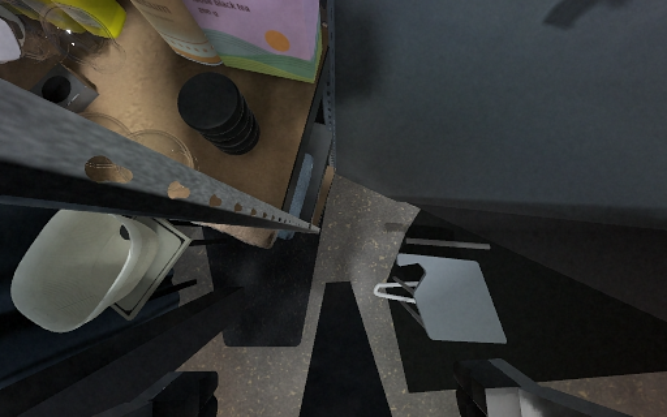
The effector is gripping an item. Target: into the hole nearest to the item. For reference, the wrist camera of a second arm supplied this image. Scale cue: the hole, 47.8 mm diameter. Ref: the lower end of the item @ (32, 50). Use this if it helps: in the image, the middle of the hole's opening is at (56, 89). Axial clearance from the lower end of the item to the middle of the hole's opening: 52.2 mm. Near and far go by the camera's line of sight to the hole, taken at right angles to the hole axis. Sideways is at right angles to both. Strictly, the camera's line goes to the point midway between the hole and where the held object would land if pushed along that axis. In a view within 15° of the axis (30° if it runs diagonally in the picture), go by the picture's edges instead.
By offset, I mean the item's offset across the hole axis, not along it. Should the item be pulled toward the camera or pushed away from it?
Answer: pushed

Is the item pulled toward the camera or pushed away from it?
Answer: pulled

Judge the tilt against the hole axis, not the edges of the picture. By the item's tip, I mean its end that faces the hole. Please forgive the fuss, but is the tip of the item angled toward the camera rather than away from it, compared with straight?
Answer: No

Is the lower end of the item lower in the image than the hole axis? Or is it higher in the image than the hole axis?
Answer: higher

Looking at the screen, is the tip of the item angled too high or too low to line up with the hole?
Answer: Too low
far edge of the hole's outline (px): (44, 82)
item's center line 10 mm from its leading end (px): (23, 44)
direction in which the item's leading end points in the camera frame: [-0.08, 0.12, 0.99]
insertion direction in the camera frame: [0.01, 0.11, 0.99]
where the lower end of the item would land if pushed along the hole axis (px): (74, 75)
